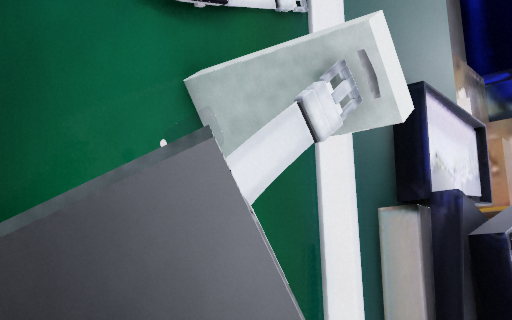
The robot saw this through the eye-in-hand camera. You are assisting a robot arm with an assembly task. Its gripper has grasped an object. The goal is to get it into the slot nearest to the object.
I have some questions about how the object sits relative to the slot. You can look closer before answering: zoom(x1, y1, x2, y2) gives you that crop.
zoom(250, 0, 440, 190)
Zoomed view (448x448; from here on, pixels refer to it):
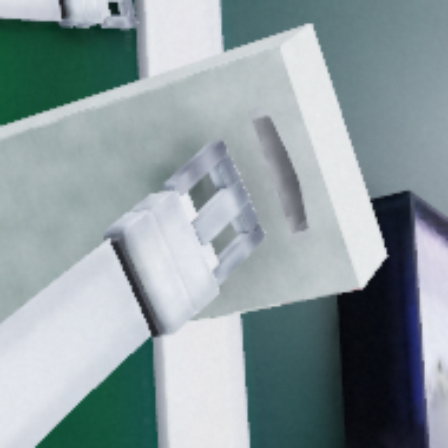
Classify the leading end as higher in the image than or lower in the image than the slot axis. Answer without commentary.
lower
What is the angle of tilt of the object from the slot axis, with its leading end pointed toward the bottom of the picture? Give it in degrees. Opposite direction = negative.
-9
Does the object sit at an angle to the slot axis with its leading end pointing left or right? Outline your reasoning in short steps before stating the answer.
Leading end at (243, 188)
50 mm back along its center line: (81, 327)
If it were straight, that would be at (125, 298)
The difference has a component of 46.7 px left
At about 6.05 px/mm, that's 46.7 / 6.05 = 7.7 mm
Its back end leans asin(7.7 / 50) = 9° that way, so its leading end points right
Answer: right
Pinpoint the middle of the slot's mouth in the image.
(283, 174)
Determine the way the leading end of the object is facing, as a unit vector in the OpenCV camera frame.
[0.61, -0.52, 0.60]
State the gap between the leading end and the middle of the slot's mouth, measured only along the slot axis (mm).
4.6 mm
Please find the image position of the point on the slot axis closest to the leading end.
(274, 182)
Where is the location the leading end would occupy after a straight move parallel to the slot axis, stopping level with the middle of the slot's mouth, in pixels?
(252, 180)
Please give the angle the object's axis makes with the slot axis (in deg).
12 degrees
